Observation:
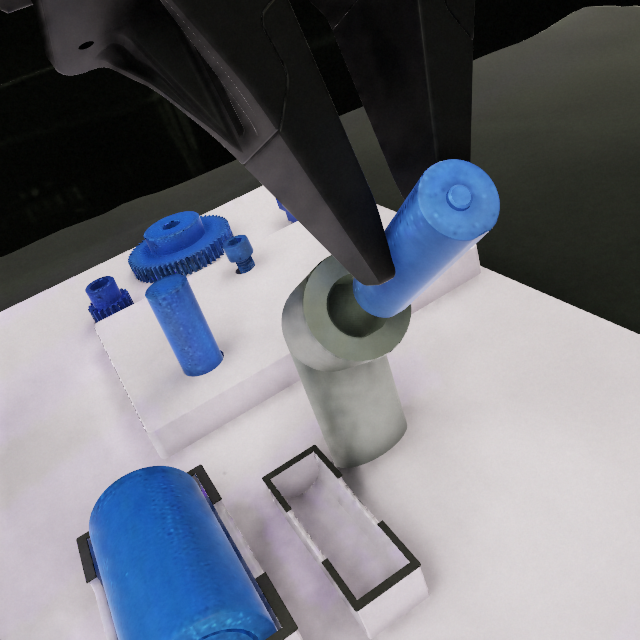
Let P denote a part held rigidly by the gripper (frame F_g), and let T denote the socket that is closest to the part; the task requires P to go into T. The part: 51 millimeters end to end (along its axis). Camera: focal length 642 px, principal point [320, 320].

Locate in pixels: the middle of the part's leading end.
[382, 288]
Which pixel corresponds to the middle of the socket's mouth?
[358, 304]
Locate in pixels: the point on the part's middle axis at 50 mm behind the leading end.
[461, 197]
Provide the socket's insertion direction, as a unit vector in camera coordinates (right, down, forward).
[-0.23, 0.16, 0.96]
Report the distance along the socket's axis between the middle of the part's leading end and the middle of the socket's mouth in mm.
4.1 mm
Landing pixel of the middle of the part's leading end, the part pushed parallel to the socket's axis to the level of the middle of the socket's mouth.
[376, 292]
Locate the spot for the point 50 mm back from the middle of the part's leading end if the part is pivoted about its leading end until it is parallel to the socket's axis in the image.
[480, 226]
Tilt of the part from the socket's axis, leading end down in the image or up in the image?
down
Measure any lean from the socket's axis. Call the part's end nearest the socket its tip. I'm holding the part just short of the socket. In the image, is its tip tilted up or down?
Down
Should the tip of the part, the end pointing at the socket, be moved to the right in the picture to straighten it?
No
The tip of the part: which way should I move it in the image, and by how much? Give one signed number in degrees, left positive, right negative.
3.5°
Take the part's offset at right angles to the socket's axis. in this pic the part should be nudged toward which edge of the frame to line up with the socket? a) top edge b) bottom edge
b
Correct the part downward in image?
Yes
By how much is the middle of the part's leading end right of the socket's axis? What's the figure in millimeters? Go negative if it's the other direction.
4.7
